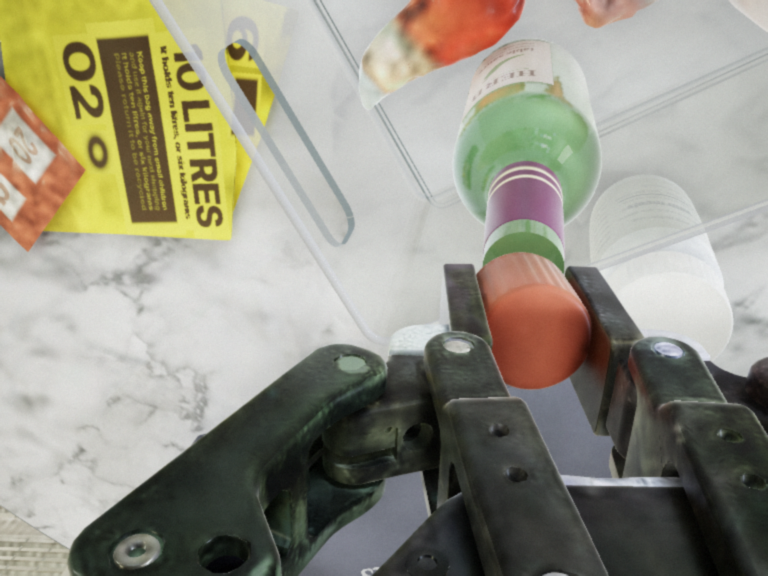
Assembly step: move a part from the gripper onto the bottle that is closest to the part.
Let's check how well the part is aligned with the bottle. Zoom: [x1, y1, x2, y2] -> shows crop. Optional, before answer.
[390, 180, 640, 430]
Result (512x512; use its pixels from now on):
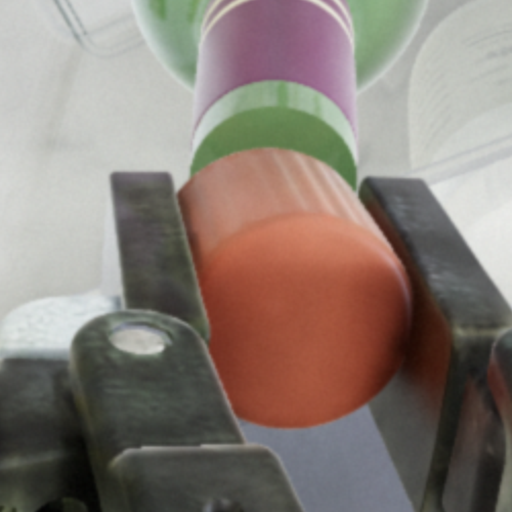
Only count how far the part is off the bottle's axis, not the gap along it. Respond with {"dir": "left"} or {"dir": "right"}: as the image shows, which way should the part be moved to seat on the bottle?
{"dir": "right"}
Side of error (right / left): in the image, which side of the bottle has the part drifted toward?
Left
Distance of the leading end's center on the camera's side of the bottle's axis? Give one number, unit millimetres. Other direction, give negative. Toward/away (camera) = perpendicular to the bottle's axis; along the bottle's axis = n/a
1.8
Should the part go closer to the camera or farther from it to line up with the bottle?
Farther
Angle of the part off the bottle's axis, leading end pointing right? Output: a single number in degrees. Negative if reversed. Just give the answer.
-10
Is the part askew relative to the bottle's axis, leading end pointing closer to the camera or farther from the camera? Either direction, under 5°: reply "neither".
farther
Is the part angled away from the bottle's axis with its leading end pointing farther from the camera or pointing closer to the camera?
farther
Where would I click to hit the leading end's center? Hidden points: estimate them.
(261, 248)
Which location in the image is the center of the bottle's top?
(272, 181)
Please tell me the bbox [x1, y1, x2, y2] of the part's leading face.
[154, 147, 367, 345]
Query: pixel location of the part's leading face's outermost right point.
(367, 245)
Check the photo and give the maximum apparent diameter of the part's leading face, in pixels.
215 px
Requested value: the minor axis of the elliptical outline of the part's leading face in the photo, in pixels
195 px
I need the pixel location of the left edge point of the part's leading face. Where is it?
(154, 251)
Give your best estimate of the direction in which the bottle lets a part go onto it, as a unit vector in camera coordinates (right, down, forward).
[0.17, -0.49, 0.85]
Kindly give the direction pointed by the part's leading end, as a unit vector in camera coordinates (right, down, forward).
[0.01, -0.35, 0.94]
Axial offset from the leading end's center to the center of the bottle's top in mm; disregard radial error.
19.5 mm
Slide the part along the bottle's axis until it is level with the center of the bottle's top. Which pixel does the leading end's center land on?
(264, 168)
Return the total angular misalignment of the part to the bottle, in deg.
14°
